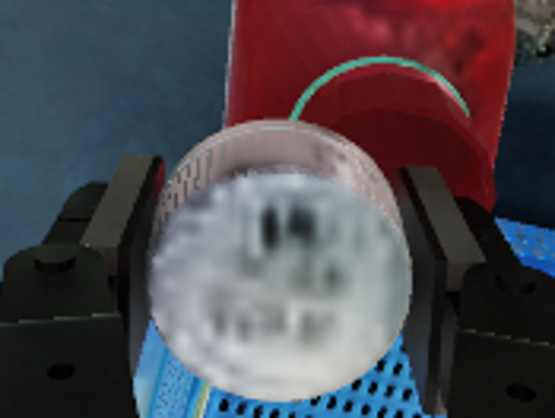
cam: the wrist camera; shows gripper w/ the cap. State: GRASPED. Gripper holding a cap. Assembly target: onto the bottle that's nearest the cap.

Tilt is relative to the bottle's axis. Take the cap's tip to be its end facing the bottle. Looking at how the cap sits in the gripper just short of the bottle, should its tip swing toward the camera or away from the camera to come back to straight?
Its tip should swing 4° toward the camera.

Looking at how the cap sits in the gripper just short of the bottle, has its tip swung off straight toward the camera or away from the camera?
Its tip has swung 4° away from the camera.
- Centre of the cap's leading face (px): (276, 233)
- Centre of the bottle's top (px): (393, 196)
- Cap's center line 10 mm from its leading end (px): (277, 266)
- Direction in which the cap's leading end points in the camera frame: [0.02, -0.26, 0.97]
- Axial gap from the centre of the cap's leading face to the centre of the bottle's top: 5.8 mm
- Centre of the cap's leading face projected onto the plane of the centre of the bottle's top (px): (275, 214)
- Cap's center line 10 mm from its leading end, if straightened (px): (277, 270)
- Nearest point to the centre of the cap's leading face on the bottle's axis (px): (398, 215)
